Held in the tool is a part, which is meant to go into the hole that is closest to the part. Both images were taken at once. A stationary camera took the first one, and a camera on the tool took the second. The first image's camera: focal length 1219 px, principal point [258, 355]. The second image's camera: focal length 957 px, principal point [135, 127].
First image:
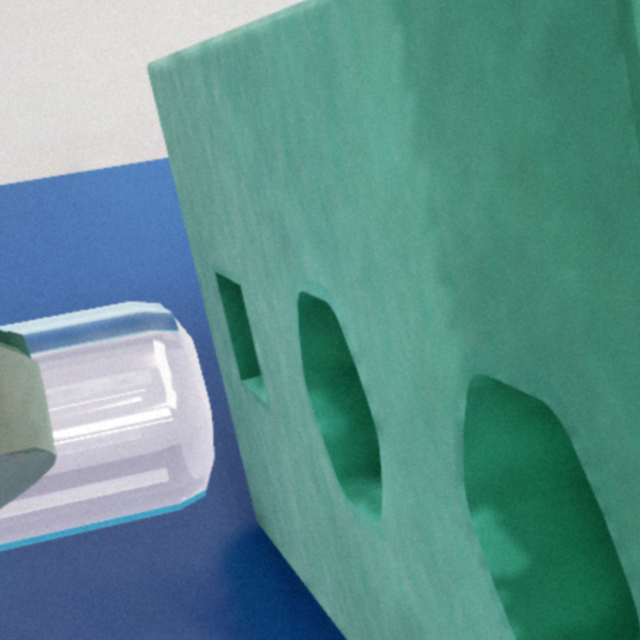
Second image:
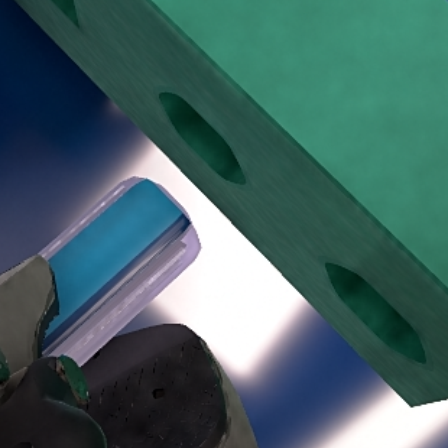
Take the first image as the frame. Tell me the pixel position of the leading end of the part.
[199, 394]
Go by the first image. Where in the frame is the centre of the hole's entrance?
[337, 406]
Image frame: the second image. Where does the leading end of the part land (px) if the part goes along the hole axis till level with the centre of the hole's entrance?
[230, 154]
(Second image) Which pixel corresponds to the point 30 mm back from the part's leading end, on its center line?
[67, 301]
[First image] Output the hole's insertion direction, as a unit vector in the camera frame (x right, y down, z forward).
[0.95, -0.27, 0.18]
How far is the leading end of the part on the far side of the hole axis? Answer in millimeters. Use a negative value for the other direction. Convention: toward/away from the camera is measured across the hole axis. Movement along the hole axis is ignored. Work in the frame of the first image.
-10.7
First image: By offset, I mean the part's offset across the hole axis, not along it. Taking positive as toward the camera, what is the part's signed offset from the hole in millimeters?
+10.7 mm
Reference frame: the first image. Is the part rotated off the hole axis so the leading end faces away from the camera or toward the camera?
Away
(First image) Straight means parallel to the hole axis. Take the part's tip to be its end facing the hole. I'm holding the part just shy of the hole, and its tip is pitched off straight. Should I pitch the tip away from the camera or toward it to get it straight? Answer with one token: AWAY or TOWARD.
TOWARD
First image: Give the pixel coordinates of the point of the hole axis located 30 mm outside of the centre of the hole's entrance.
[92, 477]
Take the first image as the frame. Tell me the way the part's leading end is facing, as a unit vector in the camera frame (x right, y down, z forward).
[0.96, -0.20, 0.21]
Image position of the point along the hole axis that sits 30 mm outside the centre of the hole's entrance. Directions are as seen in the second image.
[102, 226]
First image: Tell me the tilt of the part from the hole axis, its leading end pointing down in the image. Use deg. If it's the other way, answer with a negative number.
4
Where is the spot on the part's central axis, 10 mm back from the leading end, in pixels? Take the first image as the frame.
[107, 414]
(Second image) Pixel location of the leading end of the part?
[173, 206]
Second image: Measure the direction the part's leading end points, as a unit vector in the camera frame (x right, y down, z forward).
[0.73, -0.63, 0.27]
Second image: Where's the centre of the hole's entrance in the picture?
[201, 138]
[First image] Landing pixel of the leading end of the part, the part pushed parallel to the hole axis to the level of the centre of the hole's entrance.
[345, 353]
